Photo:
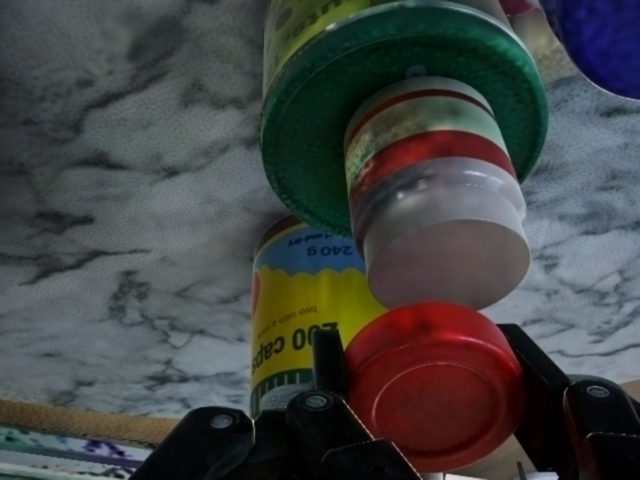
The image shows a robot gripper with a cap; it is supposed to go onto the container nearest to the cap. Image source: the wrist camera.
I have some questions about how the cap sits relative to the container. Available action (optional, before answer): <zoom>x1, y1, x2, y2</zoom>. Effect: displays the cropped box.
<zoom>240, 140, 580, 480</zoom>
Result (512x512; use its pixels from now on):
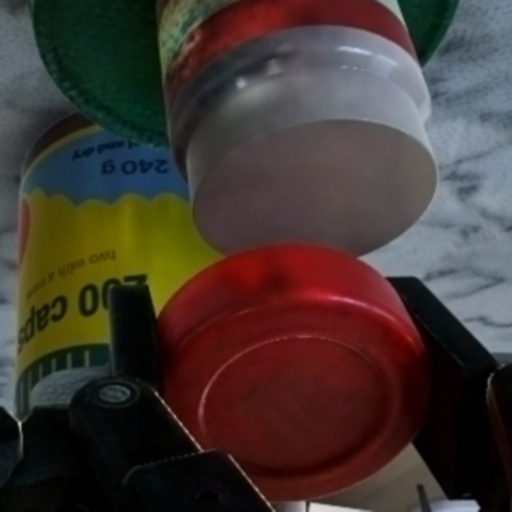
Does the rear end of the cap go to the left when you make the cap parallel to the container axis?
Yes
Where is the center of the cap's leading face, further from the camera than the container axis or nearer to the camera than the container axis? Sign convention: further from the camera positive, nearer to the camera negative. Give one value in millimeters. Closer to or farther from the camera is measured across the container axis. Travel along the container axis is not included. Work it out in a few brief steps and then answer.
Leading end at (277, 351), container at (314, 202)
Gap along the axis ≈ 15.7 mm
Pushed straight on, it lands at (263, 272)
Its miss has a component of 59.1 px further from the camera
Scale that way ≈ 3.32 px/mm
Offset = 59.1 / 3.32 = 17.8 mm
So: 17.8
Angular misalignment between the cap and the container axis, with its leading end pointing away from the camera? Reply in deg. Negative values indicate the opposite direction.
20
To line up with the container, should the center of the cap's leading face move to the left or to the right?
Right
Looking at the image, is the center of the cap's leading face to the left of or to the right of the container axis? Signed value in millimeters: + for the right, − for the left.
-10.7
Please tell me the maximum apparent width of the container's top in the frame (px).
250 px
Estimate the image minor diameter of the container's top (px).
144 px
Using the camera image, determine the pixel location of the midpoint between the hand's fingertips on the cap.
(259, 325)
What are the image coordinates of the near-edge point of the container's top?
(302, 123)
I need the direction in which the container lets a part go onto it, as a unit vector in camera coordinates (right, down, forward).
[-0.05, -0.76, 0.65]
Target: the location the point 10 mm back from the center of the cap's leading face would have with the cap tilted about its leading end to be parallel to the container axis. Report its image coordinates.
(287, 407)
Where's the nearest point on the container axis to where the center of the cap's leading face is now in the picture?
(333, 284)
